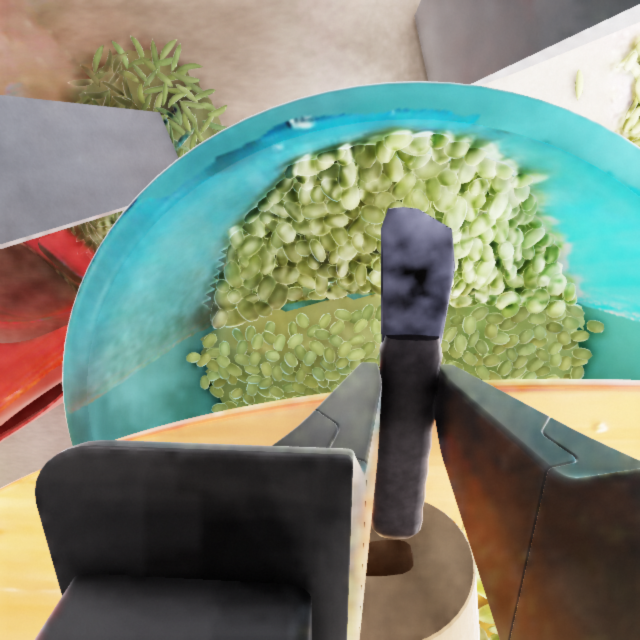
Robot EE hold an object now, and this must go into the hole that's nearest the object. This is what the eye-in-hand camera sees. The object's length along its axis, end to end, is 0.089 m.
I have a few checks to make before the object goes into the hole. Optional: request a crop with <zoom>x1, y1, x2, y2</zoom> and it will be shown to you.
<zoom>280, 370, 550, 640</zoom>
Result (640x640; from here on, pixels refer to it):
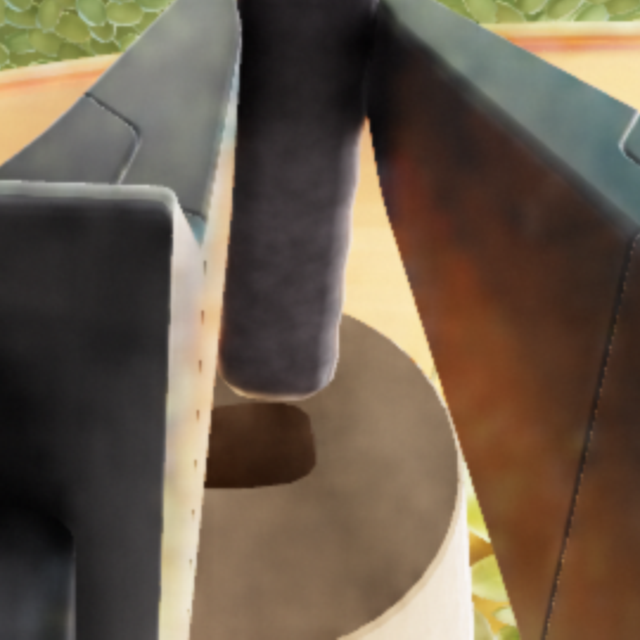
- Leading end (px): (270, 384)
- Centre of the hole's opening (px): (245, 444)
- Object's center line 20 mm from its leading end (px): (283, 252)
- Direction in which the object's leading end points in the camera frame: [-0.01, 0.92, 0.39]
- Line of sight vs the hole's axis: 40°
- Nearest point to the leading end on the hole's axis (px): (237, 398)
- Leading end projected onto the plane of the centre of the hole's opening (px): (277, 430)

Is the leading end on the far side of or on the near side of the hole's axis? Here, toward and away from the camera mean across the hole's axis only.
Far side

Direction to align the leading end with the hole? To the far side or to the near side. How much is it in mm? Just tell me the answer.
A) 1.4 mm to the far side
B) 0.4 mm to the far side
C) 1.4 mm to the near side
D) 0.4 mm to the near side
C

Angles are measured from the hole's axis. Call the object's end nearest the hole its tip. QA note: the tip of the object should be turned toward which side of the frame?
Right

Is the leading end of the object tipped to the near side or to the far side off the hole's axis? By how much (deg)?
2° to the far side

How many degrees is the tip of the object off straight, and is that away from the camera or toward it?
2°, away from the camera
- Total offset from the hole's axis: 4.3 mm
